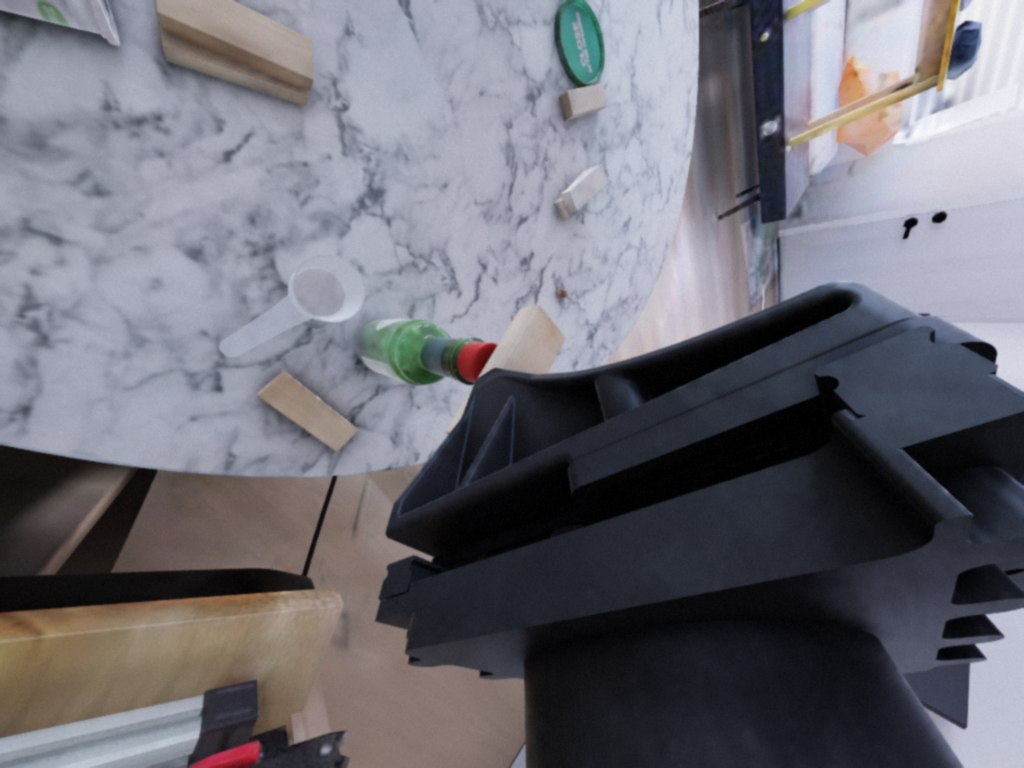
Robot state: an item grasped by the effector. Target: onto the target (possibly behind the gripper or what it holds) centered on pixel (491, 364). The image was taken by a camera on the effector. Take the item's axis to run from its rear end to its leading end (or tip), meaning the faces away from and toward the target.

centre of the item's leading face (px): [501, 380]
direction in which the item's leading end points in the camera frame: [-0.65, 0.02, 0.76]
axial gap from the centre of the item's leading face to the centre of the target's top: 11.9 mm
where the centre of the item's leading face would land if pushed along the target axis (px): [488, 377]
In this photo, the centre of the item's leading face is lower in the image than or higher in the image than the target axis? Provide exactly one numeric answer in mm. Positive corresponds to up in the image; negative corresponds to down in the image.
-6.8
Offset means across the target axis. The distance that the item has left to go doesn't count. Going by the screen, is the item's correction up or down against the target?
The correction is up on the screen.
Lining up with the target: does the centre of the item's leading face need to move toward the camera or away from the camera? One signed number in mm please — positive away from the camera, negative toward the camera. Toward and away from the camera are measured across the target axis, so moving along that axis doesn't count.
0.4
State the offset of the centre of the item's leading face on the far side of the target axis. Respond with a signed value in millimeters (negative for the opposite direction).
-0.4
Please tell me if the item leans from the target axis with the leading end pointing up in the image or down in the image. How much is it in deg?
down, 9°
